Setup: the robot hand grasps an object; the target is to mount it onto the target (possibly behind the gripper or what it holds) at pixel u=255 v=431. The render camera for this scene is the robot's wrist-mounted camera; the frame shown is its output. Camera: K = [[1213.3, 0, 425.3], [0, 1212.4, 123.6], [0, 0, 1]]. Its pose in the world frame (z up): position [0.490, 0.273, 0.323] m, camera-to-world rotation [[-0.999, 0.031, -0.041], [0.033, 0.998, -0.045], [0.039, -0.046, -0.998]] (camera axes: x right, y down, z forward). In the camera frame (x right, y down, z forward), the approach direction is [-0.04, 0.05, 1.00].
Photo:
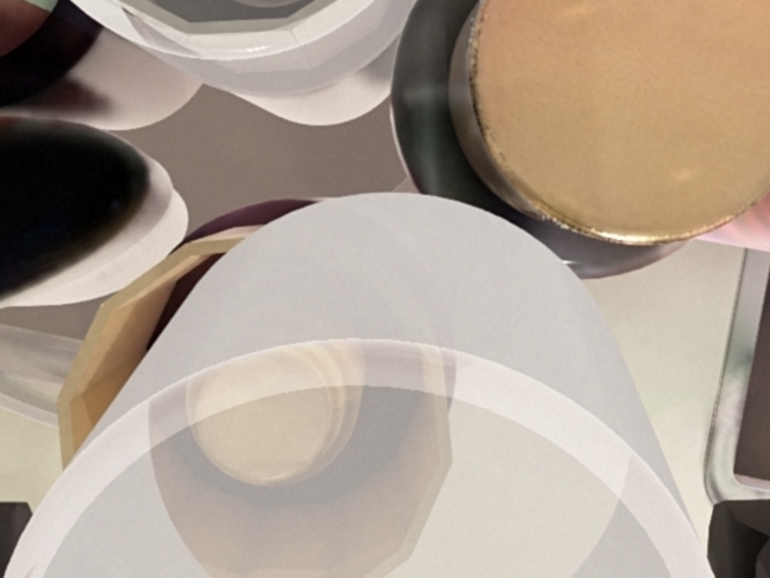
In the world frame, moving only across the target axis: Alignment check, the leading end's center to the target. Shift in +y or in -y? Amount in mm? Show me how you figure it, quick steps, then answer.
Move right ≈ -14.6 mm, along [-1.00, 0.03, 0.00]
Move down in the image ≈ 2.1 mm, along [0.03, 1.00, 0.00]
y: -14.6 × 0.03 + 2.1 × 1.0 = 1.7 mm
=> +y, 1.7 mm
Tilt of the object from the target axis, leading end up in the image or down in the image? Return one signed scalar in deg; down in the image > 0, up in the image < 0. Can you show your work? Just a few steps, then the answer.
Leading end at (390, 428)
20 mm back along its center line: (383, 521)
If it were straight, that would be at (393, 477)
The difference has a component of 45.7 px down in the image
At about 11.98 px/mm, that's 45.7 / 11.98 = 3.8 mm
Its back end leans asin(3.8 / 20) = 11° that way, so its leading end points up in the image
=> -11
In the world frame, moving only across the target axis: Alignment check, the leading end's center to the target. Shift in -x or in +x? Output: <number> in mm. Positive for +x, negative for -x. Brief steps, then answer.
Move right ≈ -14.6 mm, along [-1.00, 0.03, 0.00]
Move down in the image ≈ 2.1 mm, along [0.03, 1.00, 0.00]
x: -14.6 × -1.0 + 2.1 × 0.03 = 14.7 mm
=> 14.7
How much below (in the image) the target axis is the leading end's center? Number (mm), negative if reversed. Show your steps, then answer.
Leading end at (390, 428), target at (255, 431)
Gap along the axis ≈ 9.7 mm
Pushed straight on, it lands at (389, 410)
Its miss has a component of 19.6 px up in the image
Scale that way ≈ 9.29 px/mm
Offset = 19.6 / 9.29 = 2.1 mm
=> -2.1
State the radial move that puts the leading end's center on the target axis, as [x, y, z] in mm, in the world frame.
[14.6, 1.6, 0.0]
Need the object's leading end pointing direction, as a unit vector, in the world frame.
[-0.05, -0.19, -0.98]
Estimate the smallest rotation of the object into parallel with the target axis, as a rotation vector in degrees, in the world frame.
[11, -3, 0]
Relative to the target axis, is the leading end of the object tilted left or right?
right
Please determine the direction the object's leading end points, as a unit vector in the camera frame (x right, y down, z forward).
[0.00, -0.14, 0.99]
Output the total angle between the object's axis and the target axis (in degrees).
11 degrees
